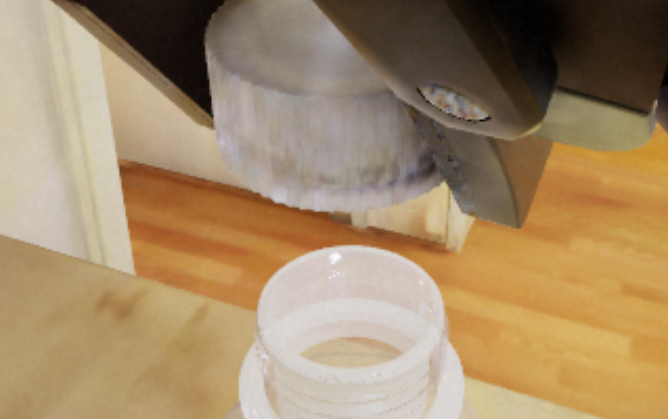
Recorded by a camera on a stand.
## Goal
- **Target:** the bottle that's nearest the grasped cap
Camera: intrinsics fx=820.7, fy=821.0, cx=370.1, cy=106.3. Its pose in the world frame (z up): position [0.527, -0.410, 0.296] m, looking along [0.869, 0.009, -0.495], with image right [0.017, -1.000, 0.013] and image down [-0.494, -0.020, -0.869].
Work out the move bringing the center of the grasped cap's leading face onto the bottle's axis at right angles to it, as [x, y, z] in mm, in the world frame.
[-0.8, -0.7, 0.0]
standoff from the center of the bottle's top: 26.9 mm
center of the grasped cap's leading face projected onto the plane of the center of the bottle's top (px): [346, 299]
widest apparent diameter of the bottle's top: 187 px
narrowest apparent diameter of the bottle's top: 130 px
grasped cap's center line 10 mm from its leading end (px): [343, 57]
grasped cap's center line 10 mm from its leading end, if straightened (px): [345, 53]

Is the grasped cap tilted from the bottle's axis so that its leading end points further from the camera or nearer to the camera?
further

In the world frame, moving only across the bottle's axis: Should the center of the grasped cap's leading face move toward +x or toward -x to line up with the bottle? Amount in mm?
-x, 0.8 mm

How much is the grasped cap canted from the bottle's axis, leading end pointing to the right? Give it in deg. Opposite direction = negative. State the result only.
2

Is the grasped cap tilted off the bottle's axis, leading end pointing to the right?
yes
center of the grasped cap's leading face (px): [345, 129]

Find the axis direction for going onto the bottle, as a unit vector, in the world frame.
[0.00, 0.00, -1.00]

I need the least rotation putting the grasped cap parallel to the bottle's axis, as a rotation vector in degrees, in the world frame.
[1, 5, 0]

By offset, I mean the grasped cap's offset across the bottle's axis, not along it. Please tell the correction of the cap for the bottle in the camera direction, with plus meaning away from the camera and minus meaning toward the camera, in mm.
-0.9 mm

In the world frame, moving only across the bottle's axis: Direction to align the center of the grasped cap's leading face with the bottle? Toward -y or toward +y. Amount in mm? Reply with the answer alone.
-y, 0.7 mm
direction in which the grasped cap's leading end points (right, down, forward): [0.01, 0.82, 0.57]
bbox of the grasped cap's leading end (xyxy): [217, 62, 474, 215]
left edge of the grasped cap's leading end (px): [217, 132]
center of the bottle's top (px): [351, 304]
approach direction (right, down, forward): [-0.01, 0.87, 0.49]
